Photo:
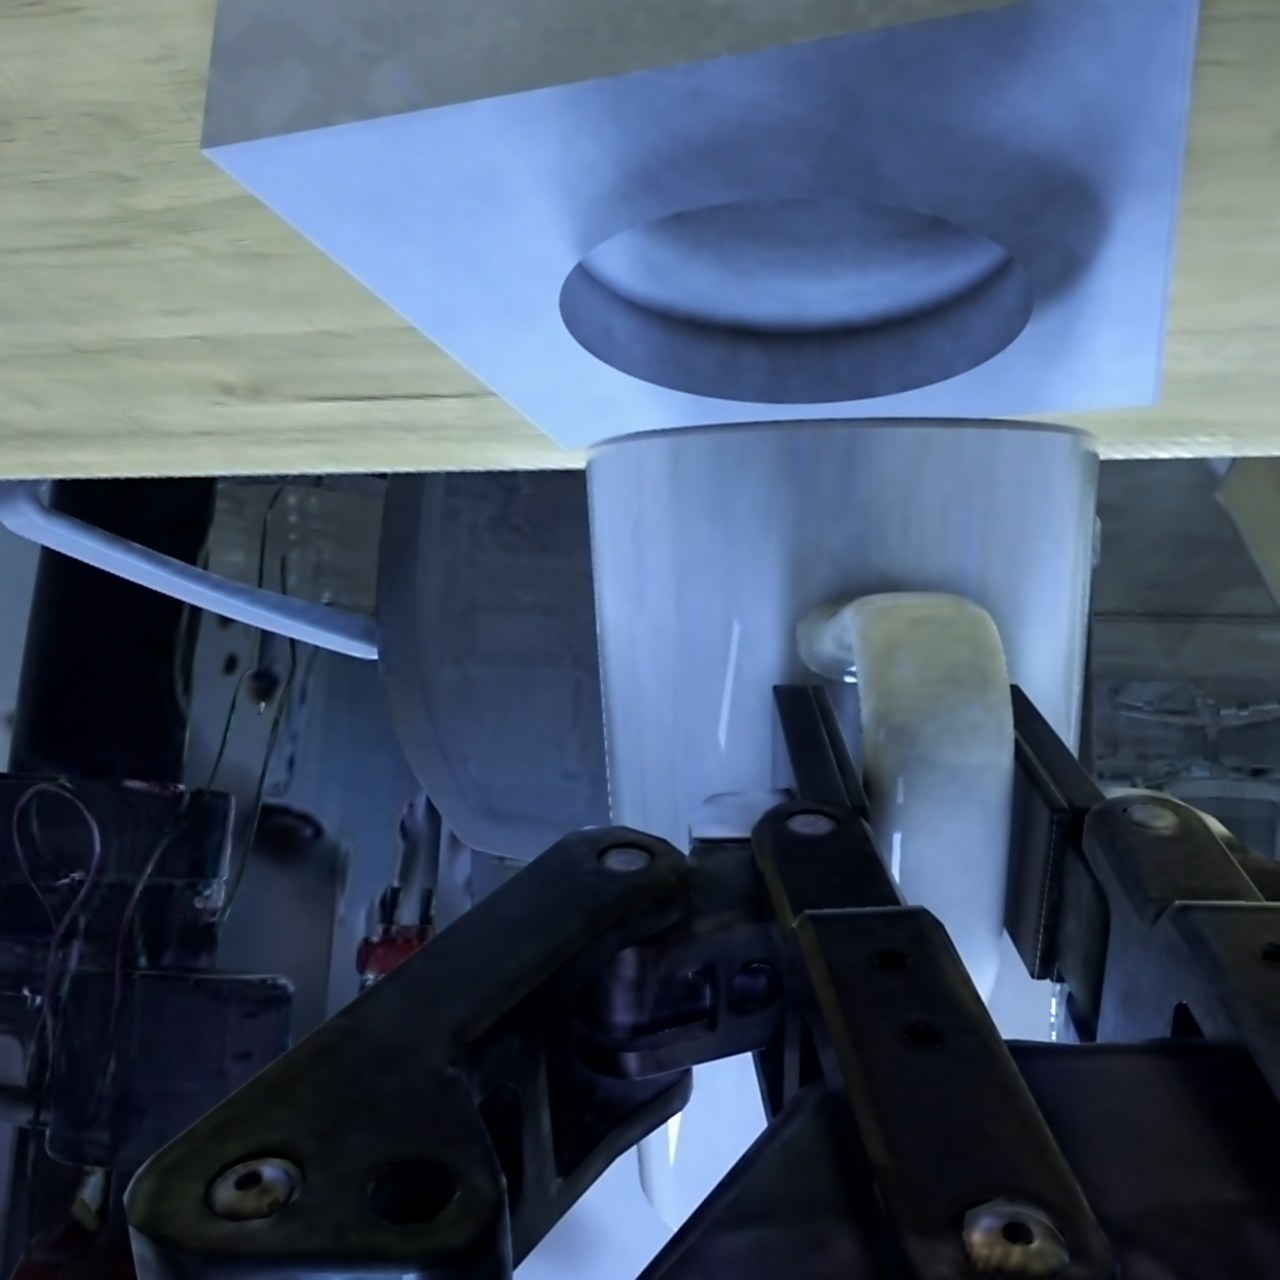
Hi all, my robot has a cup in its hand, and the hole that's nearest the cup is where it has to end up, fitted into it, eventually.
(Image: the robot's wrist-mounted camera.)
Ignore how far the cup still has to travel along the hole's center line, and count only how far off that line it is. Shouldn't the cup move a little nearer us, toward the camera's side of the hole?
No
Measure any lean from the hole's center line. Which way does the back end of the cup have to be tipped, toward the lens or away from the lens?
Toward the lens
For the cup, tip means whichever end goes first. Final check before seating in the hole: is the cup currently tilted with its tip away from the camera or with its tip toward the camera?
It is tilted with its tip 14° toward the camera.
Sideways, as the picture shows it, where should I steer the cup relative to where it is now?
Further left
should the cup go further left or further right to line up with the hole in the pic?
further left
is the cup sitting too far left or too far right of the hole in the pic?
too far right
